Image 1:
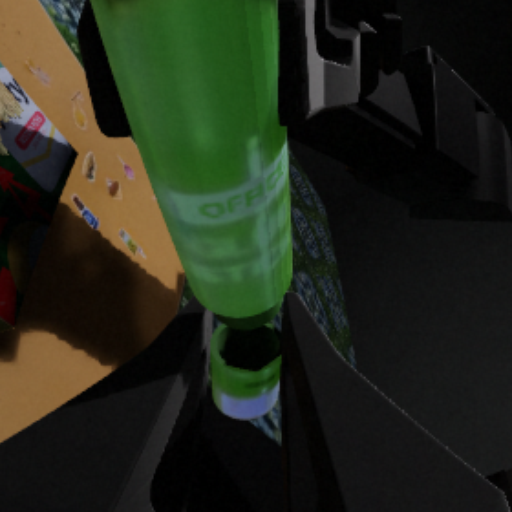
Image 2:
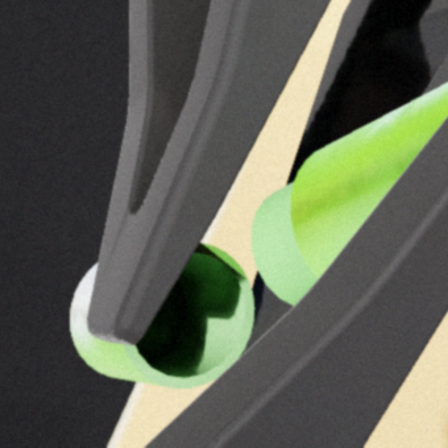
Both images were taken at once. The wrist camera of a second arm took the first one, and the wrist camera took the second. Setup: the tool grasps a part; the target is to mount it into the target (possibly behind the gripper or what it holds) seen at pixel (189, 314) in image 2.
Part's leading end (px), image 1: [246, 297]
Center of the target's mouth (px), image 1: [247, 343]
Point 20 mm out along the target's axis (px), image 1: [249, 287]
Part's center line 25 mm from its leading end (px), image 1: [230, 223]
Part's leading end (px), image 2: [300, 246]
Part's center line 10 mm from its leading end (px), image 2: [353, 222]
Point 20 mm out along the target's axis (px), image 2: [248, 315]
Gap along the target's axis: 0.0256 m
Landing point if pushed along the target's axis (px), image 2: [220, 253]
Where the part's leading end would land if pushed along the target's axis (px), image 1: [243, 370]
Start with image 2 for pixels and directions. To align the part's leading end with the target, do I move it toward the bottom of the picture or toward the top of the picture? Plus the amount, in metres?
0.0078 m down
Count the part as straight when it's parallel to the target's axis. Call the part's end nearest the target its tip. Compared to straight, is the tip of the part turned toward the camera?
Yes
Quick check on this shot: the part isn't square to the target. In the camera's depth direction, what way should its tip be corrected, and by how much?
Away from the camera, 13°
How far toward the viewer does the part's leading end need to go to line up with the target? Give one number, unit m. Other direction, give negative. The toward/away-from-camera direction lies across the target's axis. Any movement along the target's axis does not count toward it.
+0.0042
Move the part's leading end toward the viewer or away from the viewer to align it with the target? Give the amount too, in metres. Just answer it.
0.0042 m toward
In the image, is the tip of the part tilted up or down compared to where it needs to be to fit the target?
down
